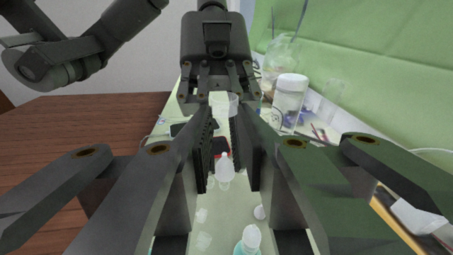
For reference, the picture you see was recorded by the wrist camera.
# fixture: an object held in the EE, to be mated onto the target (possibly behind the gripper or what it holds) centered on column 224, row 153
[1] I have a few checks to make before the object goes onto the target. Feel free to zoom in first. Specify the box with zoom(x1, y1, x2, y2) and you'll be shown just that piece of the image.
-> zoom(190, 80, 290, 180)
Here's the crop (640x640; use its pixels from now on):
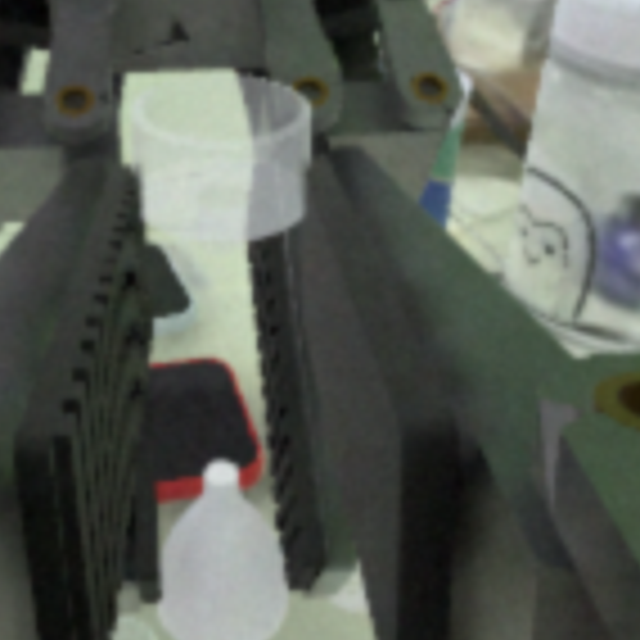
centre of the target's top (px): [221, 472]
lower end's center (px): [222, 242]
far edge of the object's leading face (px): [222, 230]
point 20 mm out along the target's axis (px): [221, 353]
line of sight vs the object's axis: 59°
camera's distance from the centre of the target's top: 13.4 cm
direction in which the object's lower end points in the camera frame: [0.00, 0.82, 0.57]
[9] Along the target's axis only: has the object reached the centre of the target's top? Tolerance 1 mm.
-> no
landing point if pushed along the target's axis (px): [222, 464]
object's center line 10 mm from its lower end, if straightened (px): [222, 164]
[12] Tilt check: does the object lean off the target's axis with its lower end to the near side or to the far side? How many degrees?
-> 1° to the far side
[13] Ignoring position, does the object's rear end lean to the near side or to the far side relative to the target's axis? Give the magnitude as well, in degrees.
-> 1° to the near side
